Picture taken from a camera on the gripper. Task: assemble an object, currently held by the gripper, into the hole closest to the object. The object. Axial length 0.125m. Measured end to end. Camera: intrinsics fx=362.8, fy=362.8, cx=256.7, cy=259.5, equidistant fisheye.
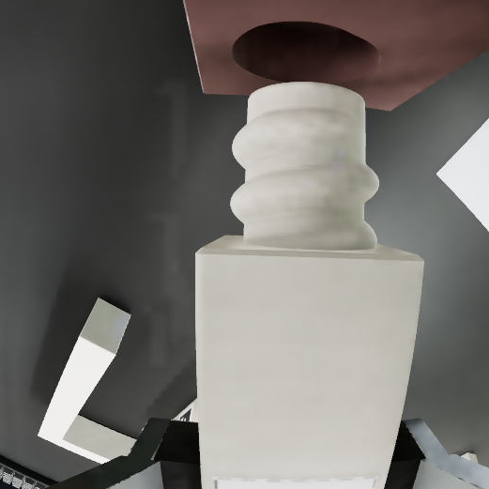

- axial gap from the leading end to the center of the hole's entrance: 7.4 mm
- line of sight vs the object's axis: 71.9°
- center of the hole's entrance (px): [308, 57]
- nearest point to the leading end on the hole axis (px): [307, 95]

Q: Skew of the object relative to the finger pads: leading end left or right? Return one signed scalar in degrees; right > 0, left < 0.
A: 0.6
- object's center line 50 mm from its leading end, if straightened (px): [292, 379]

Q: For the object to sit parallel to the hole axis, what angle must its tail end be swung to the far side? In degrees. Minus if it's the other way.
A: -1.1

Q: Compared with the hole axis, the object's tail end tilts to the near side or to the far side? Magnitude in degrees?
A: far side, 1.1°
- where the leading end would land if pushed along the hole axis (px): [307, 63]
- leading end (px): [306, 100]

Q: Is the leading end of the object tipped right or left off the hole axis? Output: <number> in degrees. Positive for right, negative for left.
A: -0.6

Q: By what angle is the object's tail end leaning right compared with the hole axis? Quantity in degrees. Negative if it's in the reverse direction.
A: 0.6

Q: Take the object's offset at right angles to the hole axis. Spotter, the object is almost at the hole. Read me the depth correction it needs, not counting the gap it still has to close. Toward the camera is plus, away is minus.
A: +2.7 mm

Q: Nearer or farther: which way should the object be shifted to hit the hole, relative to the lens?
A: Nearer
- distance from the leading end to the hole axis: 2.8 mm
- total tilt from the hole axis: 1.2°
